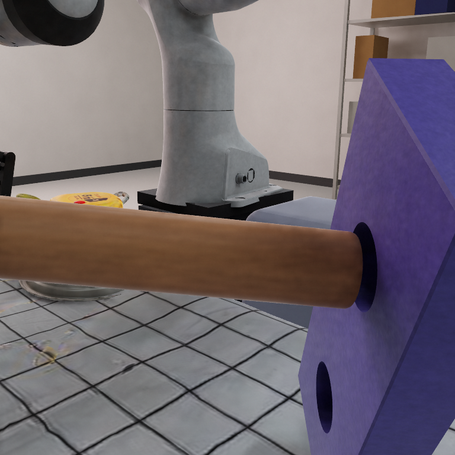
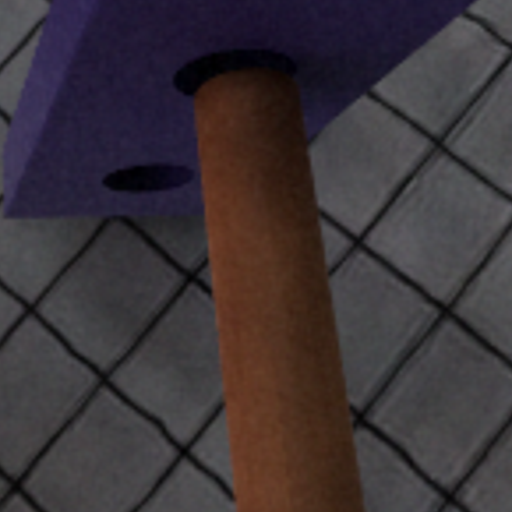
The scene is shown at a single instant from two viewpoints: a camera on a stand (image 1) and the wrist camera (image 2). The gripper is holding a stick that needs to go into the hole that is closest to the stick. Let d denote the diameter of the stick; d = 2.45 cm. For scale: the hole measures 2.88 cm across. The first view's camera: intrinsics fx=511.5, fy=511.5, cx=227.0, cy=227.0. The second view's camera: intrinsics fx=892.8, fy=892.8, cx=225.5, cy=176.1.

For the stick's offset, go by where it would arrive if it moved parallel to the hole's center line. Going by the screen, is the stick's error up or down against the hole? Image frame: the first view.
The error is down on the screen.
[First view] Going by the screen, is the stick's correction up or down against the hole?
The correction is up on the screen.
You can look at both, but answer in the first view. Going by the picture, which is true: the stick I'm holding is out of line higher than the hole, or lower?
lower
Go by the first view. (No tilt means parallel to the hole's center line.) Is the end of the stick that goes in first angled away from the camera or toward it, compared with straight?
away
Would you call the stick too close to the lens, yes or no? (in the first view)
Yes
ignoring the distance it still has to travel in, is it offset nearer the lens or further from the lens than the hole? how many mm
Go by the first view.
nearer the lens, 2 mm
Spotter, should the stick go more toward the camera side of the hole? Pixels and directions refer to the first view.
No
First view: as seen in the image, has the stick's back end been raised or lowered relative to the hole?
it's been raised.
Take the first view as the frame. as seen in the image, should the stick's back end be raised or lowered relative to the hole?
it should be lowered.
